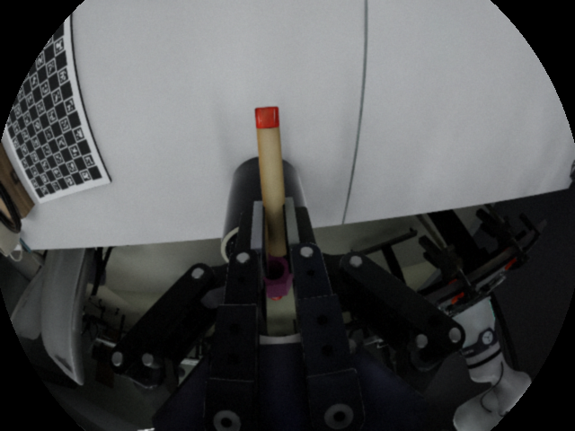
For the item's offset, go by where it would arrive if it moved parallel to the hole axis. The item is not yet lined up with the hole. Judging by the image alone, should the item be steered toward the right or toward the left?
Toward the left

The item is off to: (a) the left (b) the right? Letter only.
b

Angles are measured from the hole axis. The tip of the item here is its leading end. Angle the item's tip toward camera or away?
away

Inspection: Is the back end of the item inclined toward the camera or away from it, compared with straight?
The back end is inclined 13° away from the camera.

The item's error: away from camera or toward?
Away from the camera.

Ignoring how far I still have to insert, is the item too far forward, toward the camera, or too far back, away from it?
It's too far back.
